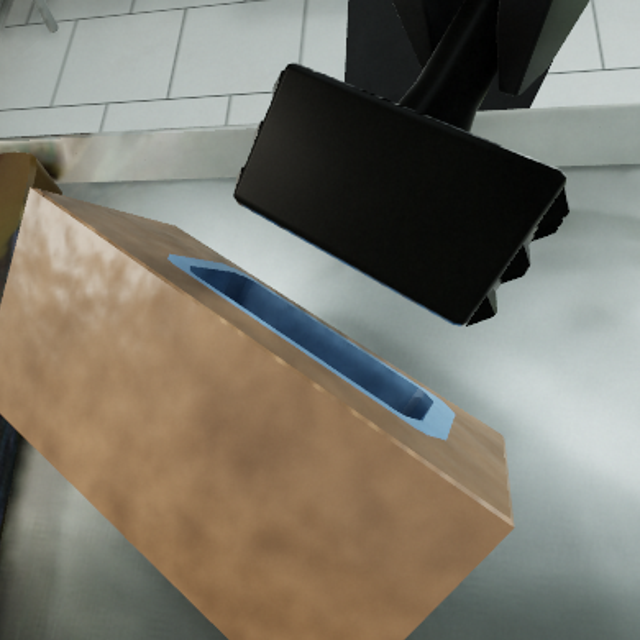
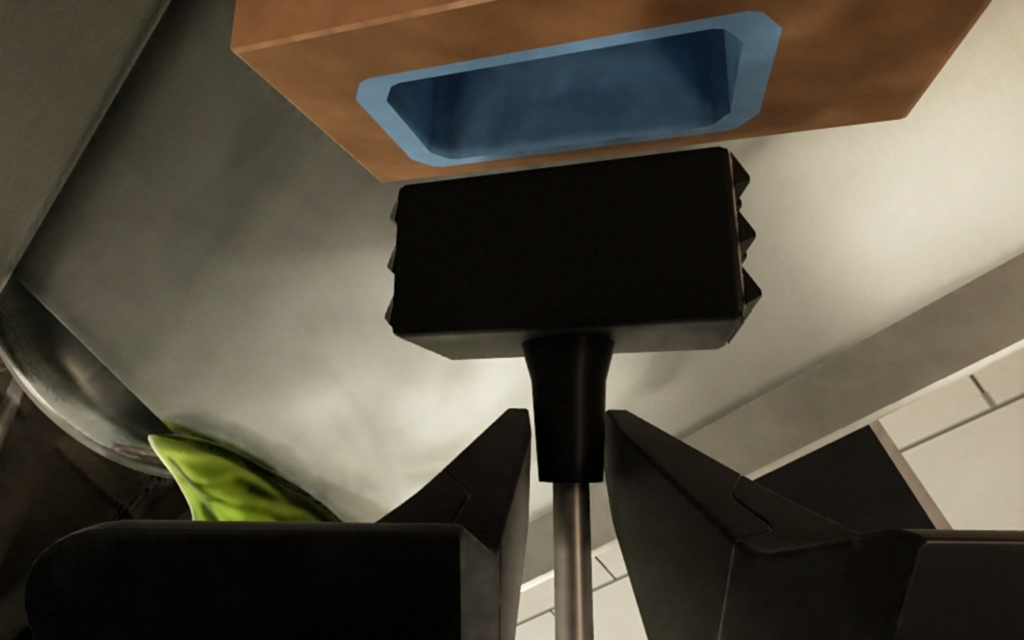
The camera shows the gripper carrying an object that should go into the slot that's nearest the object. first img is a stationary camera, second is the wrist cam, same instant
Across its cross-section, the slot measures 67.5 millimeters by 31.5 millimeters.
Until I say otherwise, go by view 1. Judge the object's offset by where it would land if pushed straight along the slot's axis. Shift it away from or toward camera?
Toward
